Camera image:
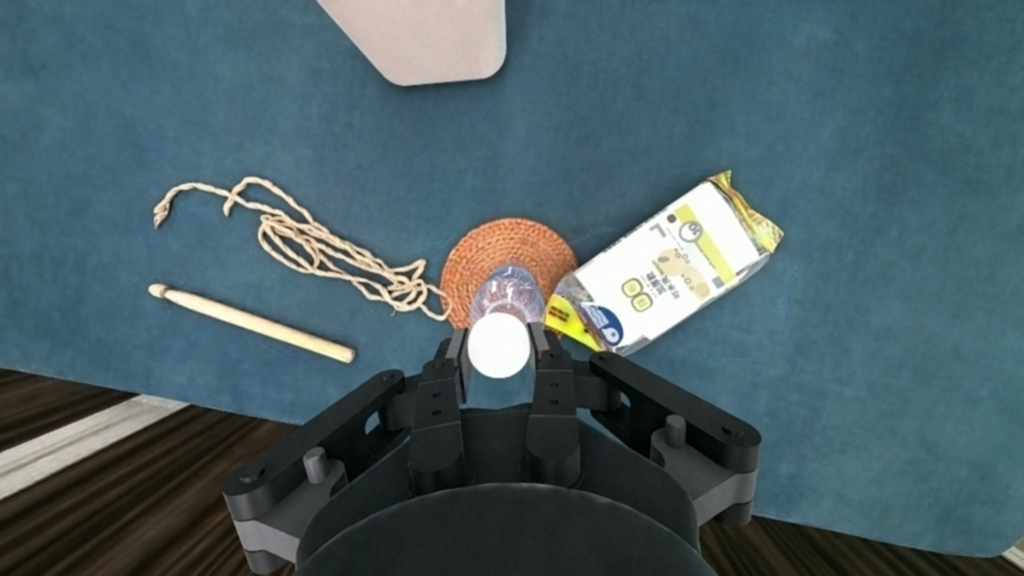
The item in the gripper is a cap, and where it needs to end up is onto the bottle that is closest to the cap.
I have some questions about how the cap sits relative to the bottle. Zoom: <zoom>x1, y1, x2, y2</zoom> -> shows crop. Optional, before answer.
<zoom>450, 280, 570, 400</zoom>
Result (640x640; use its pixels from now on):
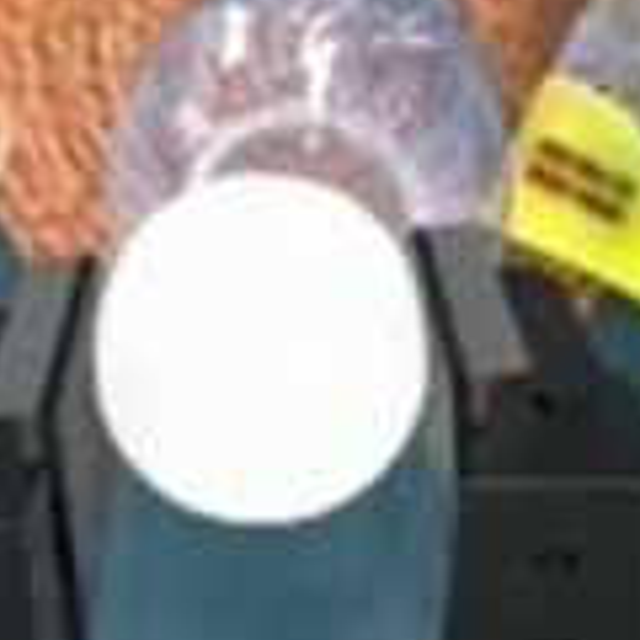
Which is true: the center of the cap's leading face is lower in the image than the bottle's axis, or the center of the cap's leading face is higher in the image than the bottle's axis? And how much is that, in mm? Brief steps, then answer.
Leading end at (261, 331), bottle at (302, 228)
Gap along the axis ≈ 39.5 mm
Pushed straight on, it lands at (280, 234)
Its miss has a component of 5.8 px down in the image
Scale that way ≈ 8.17 px/mm
Offset = 5.8 / 8.17 = 0.7 mm
=> lower, 0.7 mm
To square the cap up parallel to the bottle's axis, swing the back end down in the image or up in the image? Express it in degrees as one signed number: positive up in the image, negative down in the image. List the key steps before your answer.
Leading end at (261, 331)
10 mm back along its center line: (260, 359)
If it were straight, that would be at (255, 364)
The difference has a component of 4.0 px up in the image
At about 10.51 px/mm, that's 4.0 / 10.51 = 0.4 mm
Its back end leans asin(0.4 / 10) = 2° that way, so its leading end points down in the image
=> -2
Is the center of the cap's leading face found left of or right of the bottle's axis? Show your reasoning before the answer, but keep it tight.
Leading end at (261, 331), bottle at (302, 228)
Gap along the axis ≈ 39.5 mm
Pushed straight on, it lands at (280, 234)
Its miss has a component of 22.3 px left
Scale that way ≈ 8.36 px/mm
Offset = 22.3 / 8.36 = 2.7 mm
=> left
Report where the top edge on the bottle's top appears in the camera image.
(302, 100)
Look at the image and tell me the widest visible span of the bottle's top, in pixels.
259 px
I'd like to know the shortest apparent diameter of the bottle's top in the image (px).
249 px
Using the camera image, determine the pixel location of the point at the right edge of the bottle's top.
(432, 229)
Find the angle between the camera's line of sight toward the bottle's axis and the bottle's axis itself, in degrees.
14°
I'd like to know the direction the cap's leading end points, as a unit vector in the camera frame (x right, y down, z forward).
[-0.03, -0.10, 0.99]
